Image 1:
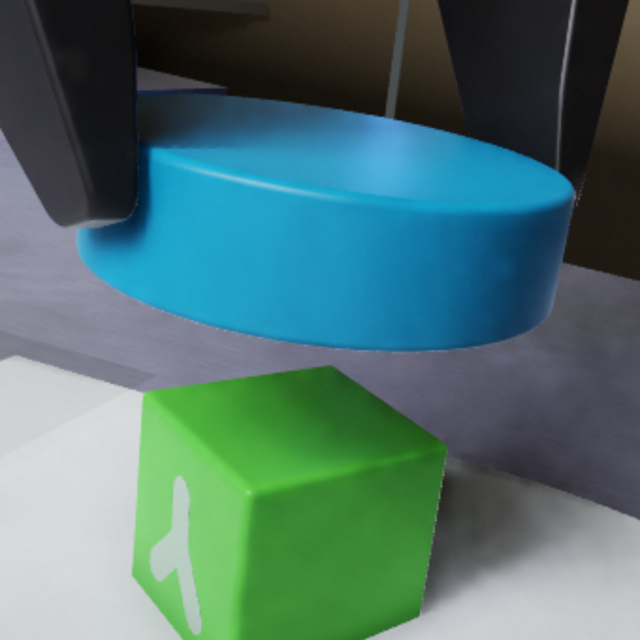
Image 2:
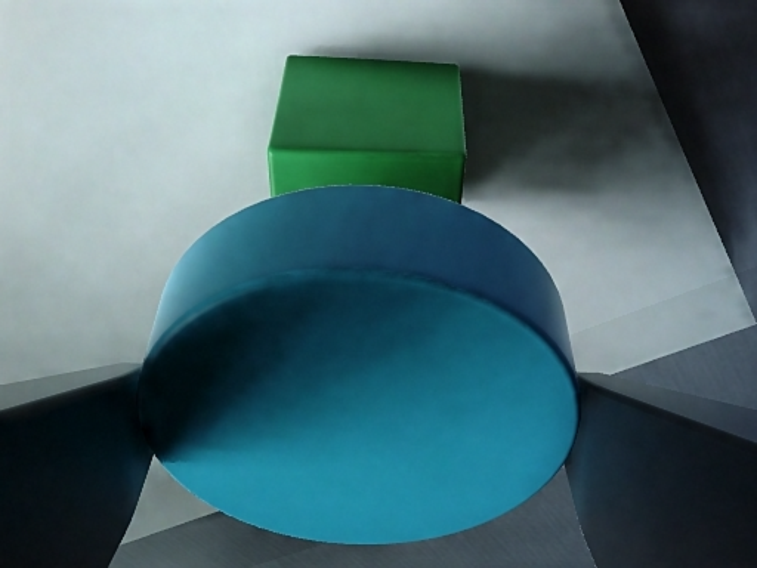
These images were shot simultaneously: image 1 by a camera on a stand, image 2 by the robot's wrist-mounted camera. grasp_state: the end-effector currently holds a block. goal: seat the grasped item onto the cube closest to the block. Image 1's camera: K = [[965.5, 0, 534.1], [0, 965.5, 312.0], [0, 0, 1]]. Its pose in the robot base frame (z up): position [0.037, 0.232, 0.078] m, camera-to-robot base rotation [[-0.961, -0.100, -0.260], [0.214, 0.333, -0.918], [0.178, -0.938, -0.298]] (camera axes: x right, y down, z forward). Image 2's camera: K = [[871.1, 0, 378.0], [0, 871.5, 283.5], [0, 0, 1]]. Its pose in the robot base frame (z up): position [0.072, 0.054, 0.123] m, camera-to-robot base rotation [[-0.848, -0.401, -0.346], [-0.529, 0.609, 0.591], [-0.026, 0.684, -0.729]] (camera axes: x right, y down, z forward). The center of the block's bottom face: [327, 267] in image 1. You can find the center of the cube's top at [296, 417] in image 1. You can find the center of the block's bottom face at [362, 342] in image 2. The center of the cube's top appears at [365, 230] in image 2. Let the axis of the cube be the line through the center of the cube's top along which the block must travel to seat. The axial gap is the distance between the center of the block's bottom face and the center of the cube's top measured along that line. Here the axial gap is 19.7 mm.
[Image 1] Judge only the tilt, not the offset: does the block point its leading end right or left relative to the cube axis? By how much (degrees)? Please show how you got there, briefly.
Leading end at [327, 267]
10 mm back along its center line: [339, 181]
If it were straight, that would be at [338, 180]
The difference has a component of 1.1 px right
At about 9.31 px/mm, that's 1.1 / 9.31 = 0.1 mm
Its rear end leans asin(0.1 / 10) = 1° that way, so its leading end points left
Answer: left, 1 deg
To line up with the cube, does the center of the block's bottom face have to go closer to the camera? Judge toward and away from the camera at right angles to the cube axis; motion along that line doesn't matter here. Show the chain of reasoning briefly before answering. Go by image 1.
Image 1: leading end at [327, 267], cube at [296, 417]
Image 2: leading end at [362, 342], cube at [365, 230]
Let g be the gap along the axis, d the offset away from image 1's camera, and s the offset to the right in image 1
s ≈ 1.5 mm
In image 1 it looks 17.0 mm out along the axis: 0.9 g + 0.43 d = 17.0
In image 2 it looks 14.3 mm out along the axis: 0.64 g - 0.66 d + 0.4 s = 14.3
Solving: g = 19.7 mm, d = -1.7 mm
Answer: no
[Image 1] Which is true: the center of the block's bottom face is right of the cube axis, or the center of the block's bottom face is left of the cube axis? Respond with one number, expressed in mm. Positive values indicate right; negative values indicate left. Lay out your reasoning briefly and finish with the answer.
Leading end at [327, 267], cube at [296, 417]
Gap along the axis ≈ 19.7 mm
Pushed straight on, it lands at [309, 424]
Its miss has a component of 13.1 px right
Scale that way ≈ 8.56 px/mm
Offset = 13.1 / 8.56 = 1.5 mm
Answer: 1.5
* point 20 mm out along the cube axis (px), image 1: [315, 258]
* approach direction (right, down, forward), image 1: [-0.18, 0.94, 0.30]
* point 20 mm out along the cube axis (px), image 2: [359, 331]
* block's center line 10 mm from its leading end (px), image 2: [359, 403]
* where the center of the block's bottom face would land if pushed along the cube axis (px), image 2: [367, 242]
